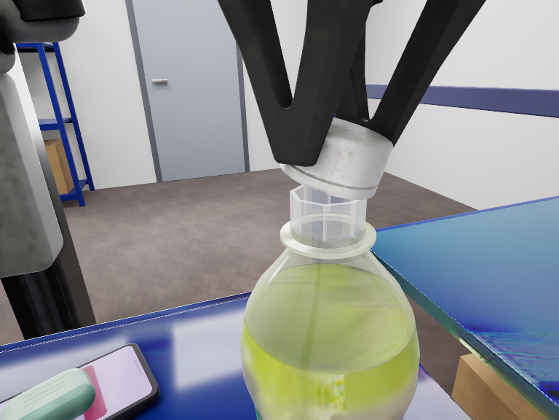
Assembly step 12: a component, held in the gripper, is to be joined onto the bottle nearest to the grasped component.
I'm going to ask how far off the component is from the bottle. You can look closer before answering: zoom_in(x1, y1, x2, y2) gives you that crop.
zoom_in(250, 90, 390, 230)
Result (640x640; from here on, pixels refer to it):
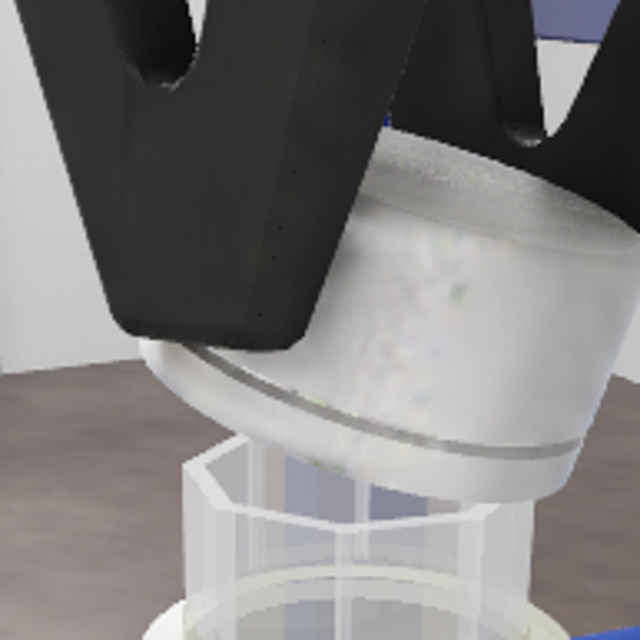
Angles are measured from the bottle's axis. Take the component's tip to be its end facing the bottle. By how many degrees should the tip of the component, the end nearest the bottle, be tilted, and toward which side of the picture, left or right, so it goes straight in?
17.1° to the right
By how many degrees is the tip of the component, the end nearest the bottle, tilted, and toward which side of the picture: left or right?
17.1° to the left
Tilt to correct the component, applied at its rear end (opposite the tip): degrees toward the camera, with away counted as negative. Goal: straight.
-2.2°
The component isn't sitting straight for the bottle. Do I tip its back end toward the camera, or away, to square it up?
Away
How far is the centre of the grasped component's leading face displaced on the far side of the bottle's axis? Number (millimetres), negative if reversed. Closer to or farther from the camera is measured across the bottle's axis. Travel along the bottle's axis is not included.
-0.3
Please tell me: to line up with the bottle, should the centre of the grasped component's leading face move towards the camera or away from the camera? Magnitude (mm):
Away, 0.3 mm
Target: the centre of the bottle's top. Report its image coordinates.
(357, 469)
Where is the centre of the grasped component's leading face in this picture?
(353, 397)
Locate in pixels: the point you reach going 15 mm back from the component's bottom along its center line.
(426, 186)
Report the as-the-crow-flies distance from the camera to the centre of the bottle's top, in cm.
11.0 cm
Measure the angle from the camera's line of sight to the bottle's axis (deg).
71.2°
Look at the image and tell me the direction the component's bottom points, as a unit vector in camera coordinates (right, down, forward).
[-0.25, 0.87, 0.43]
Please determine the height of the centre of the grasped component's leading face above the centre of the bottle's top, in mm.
5.4 mm
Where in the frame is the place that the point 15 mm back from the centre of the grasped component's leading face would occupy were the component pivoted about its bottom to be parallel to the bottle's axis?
(358, 175)
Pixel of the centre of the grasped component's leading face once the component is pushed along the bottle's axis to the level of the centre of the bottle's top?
(352, 470)
